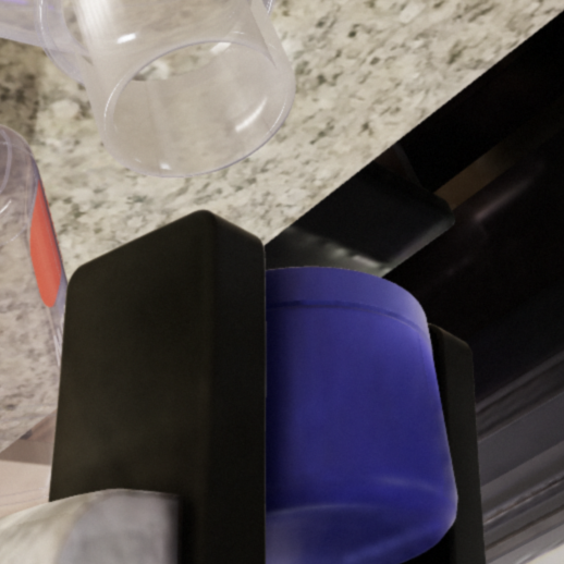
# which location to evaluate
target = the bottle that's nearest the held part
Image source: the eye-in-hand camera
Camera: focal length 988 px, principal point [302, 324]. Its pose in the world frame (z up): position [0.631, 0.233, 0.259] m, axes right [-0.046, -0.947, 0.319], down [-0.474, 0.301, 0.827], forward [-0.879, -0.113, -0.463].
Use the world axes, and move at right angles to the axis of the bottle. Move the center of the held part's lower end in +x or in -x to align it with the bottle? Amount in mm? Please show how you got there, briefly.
Move right ≈ -0.2 mm, along [0.10, -0.99, 0.00]
Move away from the camera ≈ -1.6 mm, along [-0.99, -0.10, 0.00]
x: -0.2 × 0.1 + -1.6 × -0.99 = 1.6 mm
Final answer: 1.6 mm +x
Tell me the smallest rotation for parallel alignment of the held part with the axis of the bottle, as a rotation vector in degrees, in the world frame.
[12, -1, 0]
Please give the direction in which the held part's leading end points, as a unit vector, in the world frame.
[-0.02, -0.21, -0.98]
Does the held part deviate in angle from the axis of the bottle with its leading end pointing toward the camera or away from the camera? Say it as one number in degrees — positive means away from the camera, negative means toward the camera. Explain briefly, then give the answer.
If it were straight, the held part would be seen about 63° from end-on
It's seen about 61° from end-on
Its tail end leans 63 - 61 = 2° toward the camera, so its leading end points away from the camera
Final answer: 2
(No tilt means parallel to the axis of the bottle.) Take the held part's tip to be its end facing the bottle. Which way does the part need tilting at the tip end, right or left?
Left
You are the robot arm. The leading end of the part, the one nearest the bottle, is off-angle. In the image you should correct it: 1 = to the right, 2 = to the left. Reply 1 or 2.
2
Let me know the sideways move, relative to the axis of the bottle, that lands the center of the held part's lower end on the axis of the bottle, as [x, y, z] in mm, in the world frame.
[1.5, 0.3, 0.0]
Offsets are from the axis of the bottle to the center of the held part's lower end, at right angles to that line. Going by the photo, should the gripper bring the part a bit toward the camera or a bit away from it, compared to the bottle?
A bit toward the camera, 1.6 mm.
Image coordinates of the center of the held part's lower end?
[287, 342]
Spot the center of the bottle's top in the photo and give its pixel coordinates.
[199, 110]
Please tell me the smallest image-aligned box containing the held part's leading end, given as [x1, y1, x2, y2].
[146, 264, 426, 403]
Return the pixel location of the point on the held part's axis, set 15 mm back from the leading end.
[302, 470]
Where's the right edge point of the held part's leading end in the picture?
[426, 318]
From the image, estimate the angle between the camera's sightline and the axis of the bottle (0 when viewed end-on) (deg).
49
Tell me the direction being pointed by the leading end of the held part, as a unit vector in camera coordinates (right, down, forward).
[-0.11, -0.86, 0.49]
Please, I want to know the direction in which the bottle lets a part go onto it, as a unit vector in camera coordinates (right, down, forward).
[-0.32, -0.83, 0.46]
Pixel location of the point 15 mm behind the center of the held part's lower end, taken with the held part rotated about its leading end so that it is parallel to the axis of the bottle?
[333, 464]
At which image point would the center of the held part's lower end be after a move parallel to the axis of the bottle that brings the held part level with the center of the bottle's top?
[203, 118]
